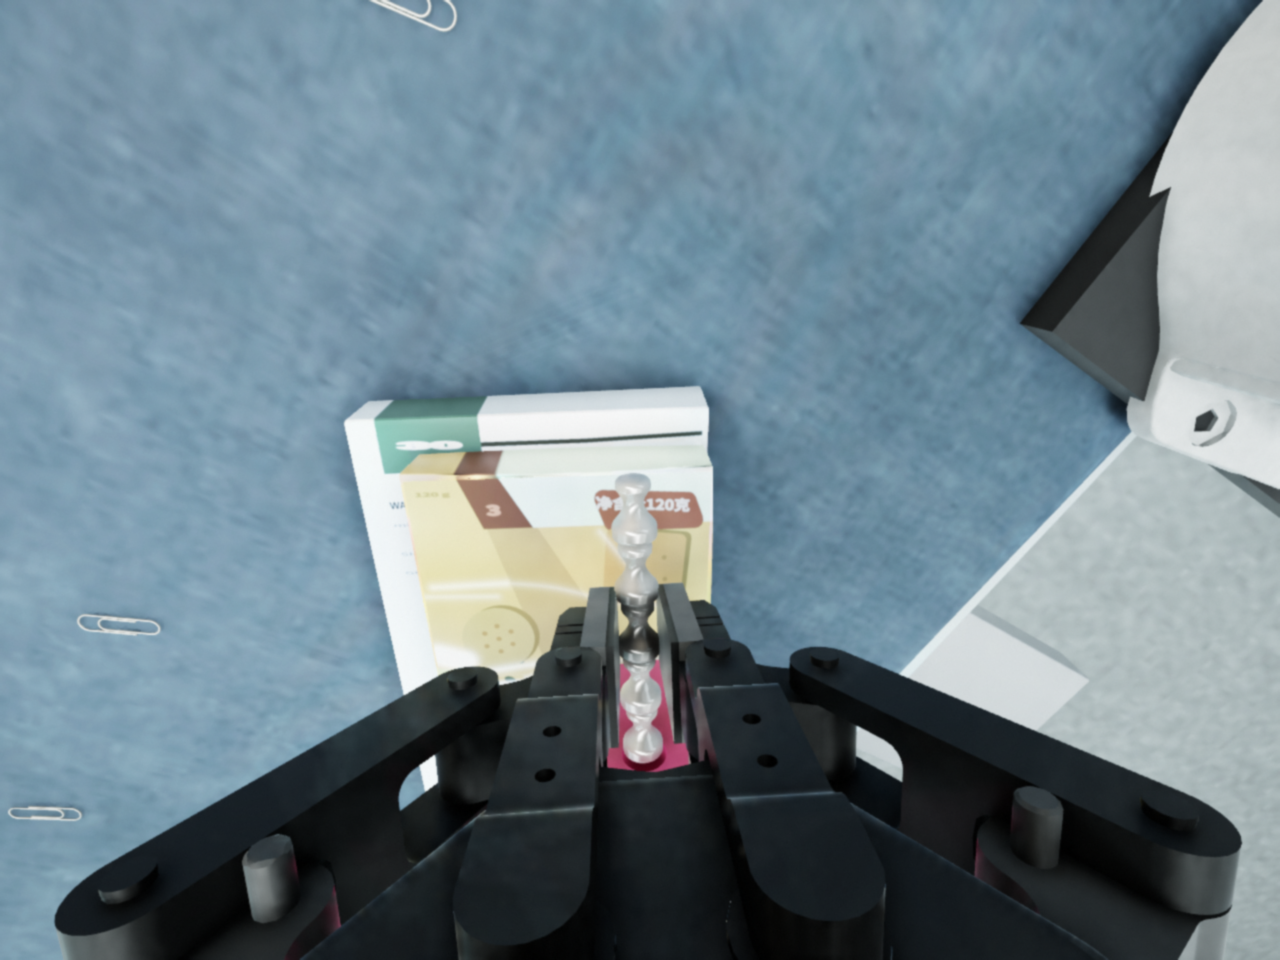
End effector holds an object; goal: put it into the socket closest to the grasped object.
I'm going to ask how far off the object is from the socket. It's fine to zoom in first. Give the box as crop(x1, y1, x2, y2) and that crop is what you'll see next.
crop(570, 620, 740, 790)
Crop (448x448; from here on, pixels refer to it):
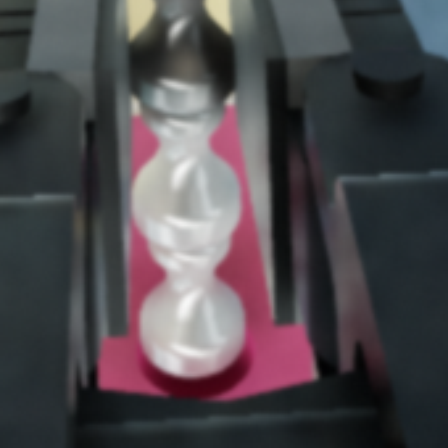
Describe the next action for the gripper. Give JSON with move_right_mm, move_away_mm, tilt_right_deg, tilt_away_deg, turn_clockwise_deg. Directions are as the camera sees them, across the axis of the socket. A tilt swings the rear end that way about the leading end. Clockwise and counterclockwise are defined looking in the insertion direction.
{"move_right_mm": 0.3, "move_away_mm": -0.2, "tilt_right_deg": 0, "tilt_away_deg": -4, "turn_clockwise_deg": 0}
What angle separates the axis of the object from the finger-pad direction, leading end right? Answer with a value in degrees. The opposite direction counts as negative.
0
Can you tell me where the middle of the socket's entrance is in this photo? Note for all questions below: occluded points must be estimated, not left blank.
(195, 349)
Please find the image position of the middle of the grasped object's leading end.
(193, 342)
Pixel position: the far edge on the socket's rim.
(194, 303)
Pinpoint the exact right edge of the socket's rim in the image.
(255, 347)
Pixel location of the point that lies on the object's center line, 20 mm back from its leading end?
(187, 184)
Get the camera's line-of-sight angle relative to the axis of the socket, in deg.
42 deg
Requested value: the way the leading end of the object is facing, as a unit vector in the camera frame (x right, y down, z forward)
[0.03, 0.94, 0.34]
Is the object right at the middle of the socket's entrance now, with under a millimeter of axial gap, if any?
yes
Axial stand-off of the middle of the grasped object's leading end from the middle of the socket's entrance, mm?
0.8 mm
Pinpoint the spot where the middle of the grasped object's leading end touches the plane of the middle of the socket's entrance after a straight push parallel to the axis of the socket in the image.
(193, 348)
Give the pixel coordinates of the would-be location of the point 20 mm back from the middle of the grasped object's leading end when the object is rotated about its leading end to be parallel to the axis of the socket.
(187, 193)
